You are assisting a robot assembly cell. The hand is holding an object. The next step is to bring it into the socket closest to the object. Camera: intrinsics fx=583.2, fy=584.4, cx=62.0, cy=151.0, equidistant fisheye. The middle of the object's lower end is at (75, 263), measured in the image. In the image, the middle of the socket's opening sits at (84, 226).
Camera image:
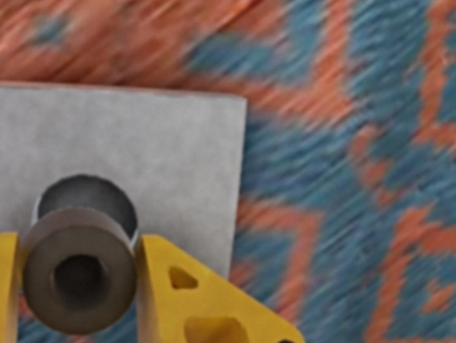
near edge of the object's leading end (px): (91, 207)
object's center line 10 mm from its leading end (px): (79, 277)
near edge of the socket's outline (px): (100, 176)
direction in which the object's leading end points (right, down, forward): [-0.06, -0.11, 0.99]
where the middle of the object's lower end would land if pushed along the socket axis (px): (82, 238)
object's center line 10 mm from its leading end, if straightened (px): (69, 280)

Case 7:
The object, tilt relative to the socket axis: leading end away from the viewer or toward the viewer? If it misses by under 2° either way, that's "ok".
away

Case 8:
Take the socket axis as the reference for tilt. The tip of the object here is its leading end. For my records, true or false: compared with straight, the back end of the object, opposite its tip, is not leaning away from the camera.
True

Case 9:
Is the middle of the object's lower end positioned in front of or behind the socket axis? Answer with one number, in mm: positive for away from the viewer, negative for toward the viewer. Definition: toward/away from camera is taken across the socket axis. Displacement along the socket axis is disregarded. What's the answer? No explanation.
2.9

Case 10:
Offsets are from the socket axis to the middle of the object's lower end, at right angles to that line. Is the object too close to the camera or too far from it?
Too far
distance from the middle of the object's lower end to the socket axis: 3.0 mm
